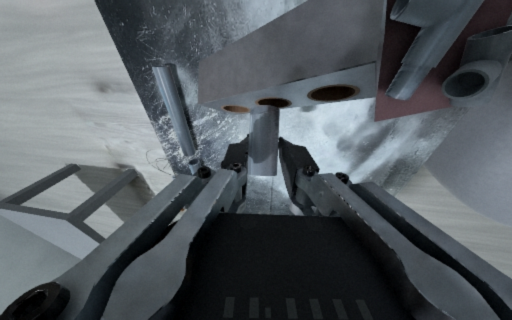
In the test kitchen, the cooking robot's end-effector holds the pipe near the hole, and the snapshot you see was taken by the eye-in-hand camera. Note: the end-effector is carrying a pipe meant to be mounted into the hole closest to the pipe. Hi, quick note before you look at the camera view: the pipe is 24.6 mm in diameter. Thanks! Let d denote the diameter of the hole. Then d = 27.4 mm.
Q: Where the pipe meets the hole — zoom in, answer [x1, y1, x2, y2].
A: [190, 80, 330, 220]
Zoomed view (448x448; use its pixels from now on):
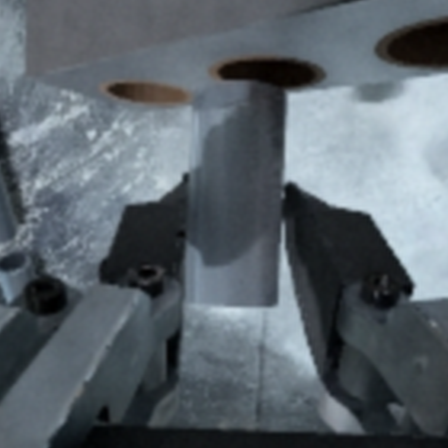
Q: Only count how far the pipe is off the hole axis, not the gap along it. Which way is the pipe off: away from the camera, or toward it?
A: toward
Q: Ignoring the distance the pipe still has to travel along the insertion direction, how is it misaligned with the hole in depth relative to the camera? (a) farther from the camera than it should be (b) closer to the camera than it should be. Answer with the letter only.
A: b
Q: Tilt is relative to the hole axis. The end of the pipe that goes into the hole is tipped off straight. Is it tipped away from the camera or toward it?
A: away
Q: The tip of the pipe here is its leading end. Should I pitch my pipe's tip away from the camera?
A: No.
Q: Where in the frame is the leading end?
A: (239, 97)
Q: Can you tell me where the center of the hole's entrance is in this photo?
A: (266, 75)
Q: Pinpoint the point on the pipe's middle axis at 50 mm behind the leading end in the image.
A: (231, 289)
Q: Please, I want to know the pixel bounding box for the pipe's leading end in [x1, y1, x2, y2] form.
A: [192, 79, 287, 112]
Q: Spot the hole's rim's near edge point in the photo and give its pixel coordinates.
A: (268, 58)
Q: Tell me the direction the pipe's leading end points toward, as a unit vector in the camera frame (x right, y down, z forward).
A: [0.04, -1.00, 0.00]
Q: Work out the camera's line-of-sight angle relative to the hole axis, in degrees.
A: 74 degrees
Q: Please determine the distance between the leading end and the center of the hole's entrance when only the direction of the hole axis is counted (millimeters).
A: 8.9 mm
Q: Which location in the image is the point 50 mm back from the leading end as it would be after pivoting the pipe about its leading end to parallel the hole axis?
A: (226, 287)
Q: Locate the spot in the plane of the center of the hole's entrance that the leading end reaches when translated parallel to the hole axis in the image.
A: (242, 62)
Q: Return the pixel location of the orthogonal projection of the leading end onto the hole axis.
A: (264, 107)
